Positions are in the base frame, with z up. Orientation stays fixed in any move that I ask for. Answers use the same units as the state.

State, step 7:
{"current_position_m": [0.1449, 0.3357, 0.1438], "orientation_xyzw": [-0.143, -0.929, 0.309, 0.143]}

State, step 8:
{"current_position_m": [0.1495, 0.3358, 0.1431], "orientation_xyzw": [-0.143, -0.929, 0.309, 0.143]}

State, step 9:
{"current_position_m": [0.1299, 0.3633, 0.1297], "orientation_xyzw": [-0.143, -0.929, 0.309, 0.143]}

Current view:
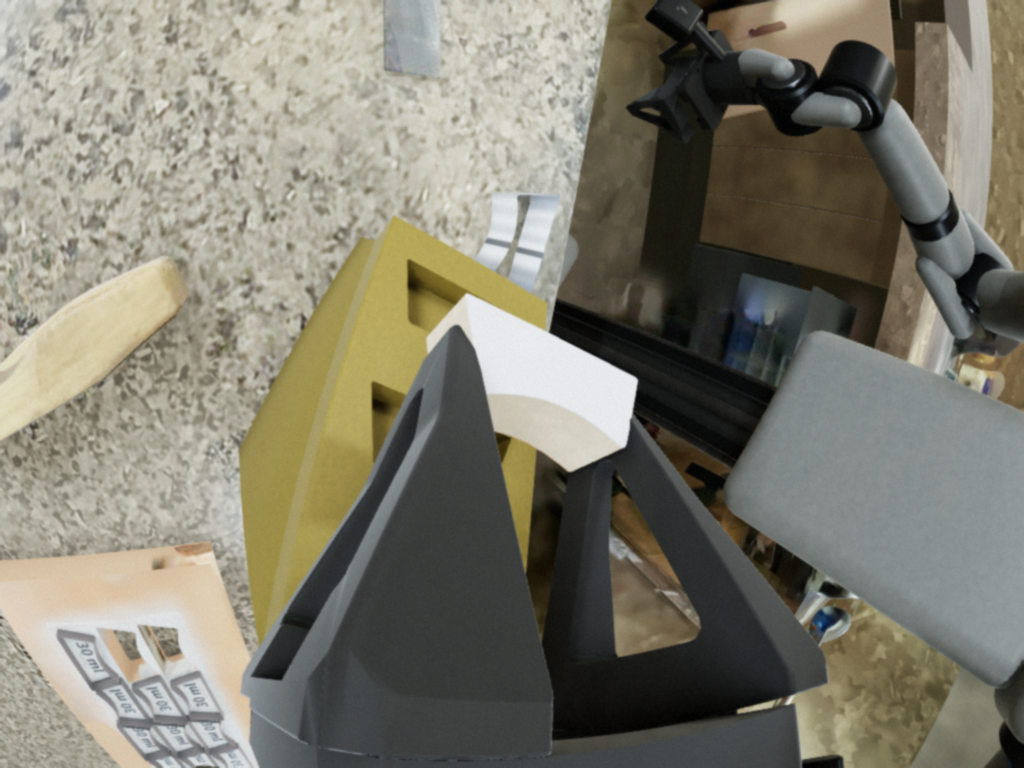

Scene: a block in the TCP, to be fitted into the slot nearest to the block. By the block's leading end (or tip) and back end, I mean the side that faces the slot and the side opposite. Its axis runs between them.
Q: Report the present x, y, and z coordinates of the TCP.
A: [0.1299, 0.3633, 0.1297]
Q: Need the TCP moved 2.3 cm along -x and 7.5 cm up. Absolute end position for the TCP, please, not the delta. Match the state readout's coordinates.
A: [0.1069, 0.3633, 0.2047]
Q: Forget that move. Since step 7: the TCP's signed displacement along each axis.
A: [-0.0150, 0.0276, -0.0141]
